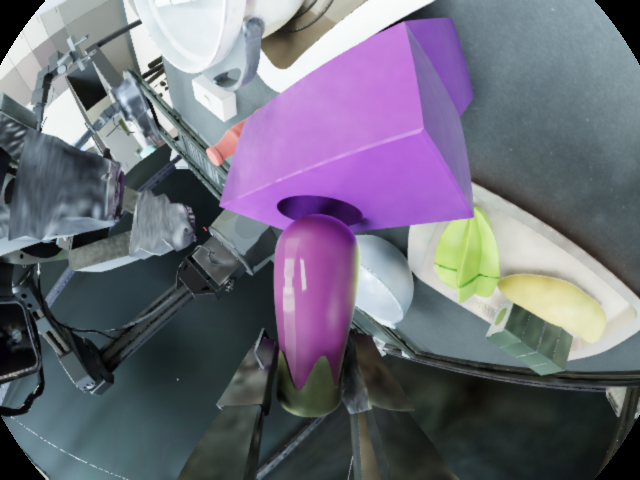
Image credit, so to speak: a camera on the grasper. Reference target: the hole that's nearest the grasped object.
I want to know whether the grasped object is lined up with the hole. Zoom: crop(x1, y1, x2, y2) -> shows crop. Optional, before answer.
crop(120, 130, 460, 470)
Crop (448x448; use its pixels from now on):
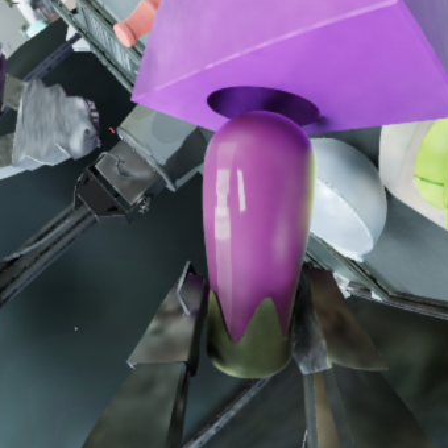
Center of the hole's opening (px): (262,110)
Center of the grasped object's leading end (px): (263,114)
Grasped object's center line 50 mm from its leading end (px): (253,292)
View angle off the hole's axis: 70°
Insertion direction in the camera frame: [0.12, -0.96, 0.24]
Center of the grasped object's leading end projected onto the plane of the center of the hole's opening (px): (264,105)

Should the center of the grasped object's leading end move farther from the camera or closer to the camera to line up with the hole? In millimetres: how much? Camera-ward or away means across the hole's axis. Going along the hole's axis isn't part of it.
Farther, 4.4 mm

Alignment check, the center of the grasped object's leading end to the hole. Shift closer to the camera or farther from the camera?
Farther

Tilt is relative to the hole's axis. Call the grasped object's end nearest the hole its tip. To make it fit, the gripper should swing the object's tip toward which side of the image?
Right

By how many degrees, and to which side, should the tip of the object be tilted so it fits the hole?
4° to the right
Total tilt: 4°
